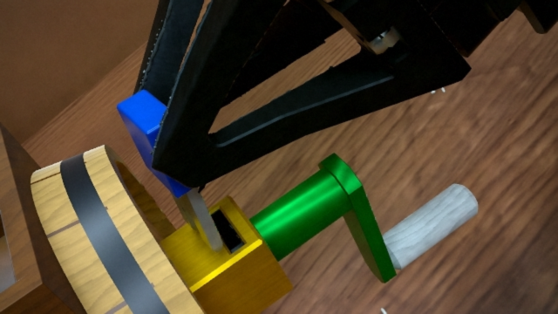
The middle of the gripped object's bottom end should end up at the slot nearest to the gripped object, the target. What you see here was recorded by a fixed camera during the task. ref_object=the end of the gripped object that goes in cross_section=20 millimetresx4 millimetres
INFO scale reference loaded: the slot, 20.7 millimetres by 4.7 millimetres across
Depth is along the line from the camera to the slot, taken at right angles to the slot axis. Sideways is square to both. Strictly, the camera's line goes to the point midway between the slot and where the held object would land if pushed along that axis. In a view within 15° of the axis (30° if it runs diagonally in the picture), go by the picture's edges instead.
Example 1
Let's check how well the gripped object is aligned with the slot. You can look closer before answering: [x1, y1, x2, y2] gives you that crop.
[70, 44, 340, 314]
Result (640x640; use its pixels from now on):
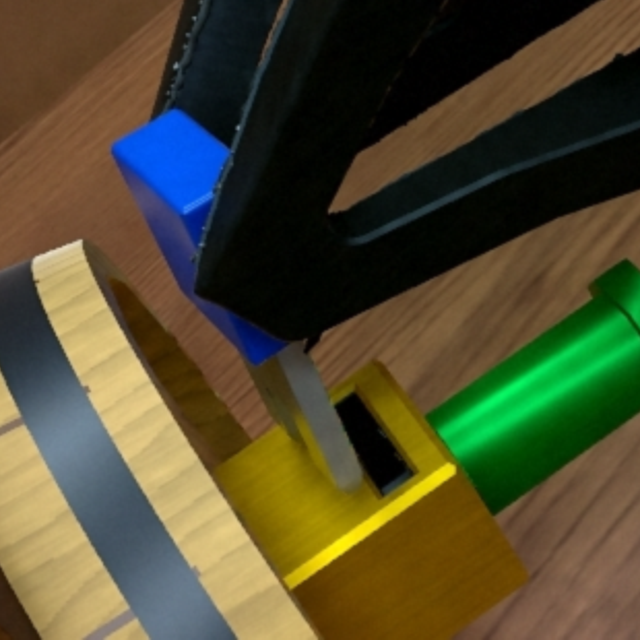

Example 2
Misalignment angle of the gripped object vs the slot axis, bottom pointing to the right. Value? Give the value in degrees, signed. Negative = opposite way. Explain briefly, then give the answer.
Bottom at (322, 458)
50 mm back along its center line: (181, 161)
If it were straight, that would be at (130, 190)
The difference has a component of 58.3 px to the right
At about 8.89 px/mm, that's 58.3 / 8.89 = 6.6 mm
Its upper end leans asin(6.6 / 50) = 8° that way, so its bottom points to the left
Answer: -8

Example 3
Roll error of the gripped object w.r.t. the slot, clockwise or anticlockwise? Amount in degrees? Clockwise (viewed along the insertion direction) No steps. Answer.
Anticlockwise, 7°

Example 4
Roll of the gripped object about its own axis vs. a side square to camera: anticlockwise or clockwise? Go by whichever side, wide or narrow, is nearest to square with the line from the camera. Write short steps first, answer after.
Across its bottom, its midline runs from (313, 464) to (332, 451)
Square to the camera, that would run from (312, 463) to (333, 453)
So it's rolled about 12° anticlockwise
Answer: Anticlockwise

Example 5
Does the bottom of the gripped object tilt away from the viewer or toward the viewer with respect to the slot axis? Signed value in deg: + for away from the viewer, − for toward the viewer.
0

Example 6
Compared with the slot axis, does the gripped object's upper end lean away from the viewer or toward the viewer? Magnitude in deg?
0°

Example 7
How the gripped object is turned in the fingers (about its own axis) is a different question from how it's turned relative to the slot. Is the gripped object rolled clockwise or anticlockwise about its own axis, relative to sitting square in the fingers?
Anticlockwise
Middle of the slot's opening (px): (366, 438)
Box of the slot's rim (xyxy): [320, 385, 415, 496]
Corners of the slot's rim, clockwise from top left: (320, 407), (353, 385), (415, 471), (380, 496)
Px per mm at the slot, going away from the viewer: 5.0
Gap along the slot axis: 1.5 mm
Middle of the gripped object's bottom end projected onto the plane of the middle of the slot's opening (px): (327, 465)
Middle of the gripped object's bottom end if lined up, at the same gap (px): (361, 431)
